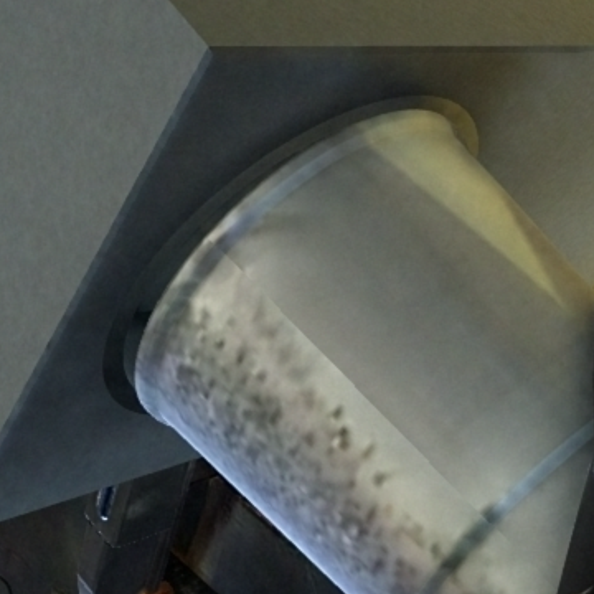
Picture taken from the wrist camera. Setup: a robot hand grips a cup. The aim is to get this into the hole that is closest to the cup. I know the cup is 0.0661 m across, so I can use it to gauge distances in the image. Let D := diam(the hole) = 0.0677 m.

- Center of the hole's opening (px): (301, 266)
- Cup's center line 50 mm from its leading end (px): (526, 503)
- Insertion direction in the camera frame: [-0.59, -0.71, 0.39]
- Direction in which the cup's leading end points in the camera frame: [-0.64, -0.66, 0.39]
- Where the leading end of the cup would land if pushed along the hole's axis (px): (287, 248)
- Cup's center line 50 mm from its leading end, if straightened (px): (508, 519)
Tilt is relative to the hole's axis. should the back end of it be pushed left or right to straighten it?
left
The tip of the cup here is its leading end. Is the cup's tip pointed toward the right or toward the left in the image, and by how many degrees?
Toward the left, 4°
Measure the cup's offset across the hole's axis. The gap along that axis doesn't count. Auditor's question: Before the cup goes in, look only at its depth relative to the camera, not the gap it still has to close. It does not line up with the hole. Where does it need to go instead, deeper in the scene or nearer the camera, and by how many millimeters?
Deeper in the scene, 9 mm
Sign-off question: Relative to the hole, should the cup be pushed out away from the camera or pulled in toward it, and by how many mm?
Out away from the camera, 9 mm
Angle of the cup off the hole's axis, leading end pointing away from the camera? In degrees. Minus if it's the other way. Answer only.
0
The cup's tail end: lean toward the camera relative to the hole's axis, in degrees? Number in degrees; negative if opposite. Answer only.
0
